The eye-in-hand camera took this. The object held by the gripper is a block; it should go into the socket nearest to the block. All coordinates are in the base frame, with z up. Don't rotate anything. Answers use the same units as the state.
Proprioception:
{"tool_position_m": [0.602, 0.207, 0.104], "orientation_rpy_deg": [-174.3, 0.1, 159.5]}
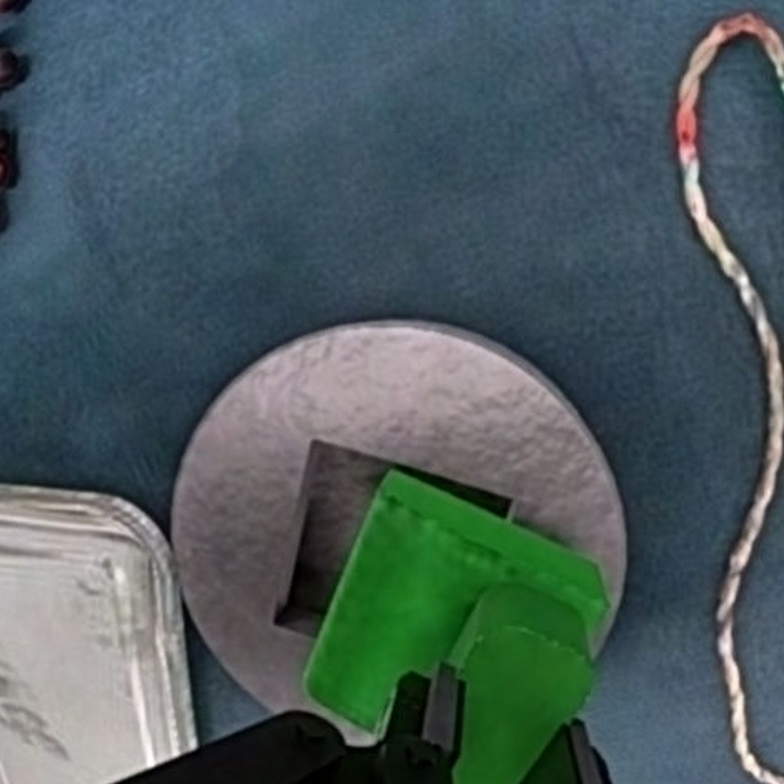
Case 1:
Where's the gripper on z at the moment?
0.104 m
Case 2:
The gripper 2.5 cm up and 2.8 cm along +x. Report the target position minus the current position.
[0.028, 0.000, 0.025]
